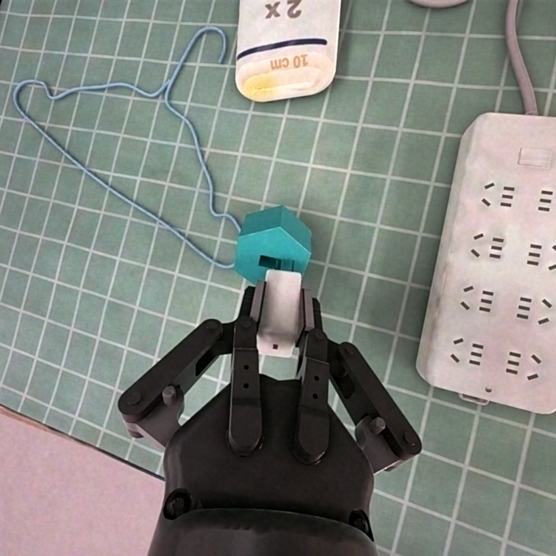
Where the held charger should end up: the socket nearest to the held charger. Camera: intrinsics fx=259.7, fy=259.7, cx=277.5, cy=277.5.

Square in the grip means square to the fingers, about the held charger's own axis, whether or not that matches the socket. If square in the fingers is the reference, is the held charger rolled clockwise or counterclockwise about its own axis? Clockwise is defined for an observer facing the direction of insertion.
counterclockwise

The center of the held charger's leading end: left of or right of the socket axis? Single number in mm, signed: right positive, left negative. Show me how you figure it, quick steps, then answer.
Leading end at (285, 261), socket at (270, 262)
Gap along the axis ≈ 2.1 mm
Pushed straight in, it lands at (285, 259)
Its miss has a component of 14.2 px right
Scale that way ≈ 1.24 px/mm
Offset = 14.2 / 1.24 = 11.5 mm
Answer: +11.5

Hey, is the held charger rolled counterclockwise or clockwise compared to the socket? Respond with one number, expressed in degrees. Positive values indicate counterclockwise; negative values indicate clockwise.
+8

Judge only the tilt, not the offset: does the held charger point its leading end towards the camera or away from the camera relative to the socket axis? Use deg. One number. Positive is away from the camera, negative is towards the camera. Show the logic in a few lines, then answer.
If it were straight, the held charger would be seen about 36° from end-on
It's seen about 50° from end-on
Its tail end leans 50 - 36 = 14° away from the camera, so its leading end points towards the camera
Answer: -14

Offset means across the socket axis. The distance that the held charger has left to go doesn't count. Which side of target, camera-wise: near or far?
Near.

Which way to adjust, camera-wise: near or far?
Far.

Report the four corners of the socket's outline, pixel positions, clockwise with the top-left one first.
(260, 254), (283, 259), (280, 270), (258, 265)

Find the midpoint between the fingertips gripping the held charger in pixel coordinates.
(281, 300)

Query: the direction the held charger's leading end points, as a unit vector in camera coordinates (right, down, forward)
[0.10, -0.81, 0.58]

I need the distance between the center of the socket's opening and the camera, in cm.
21.2 cm
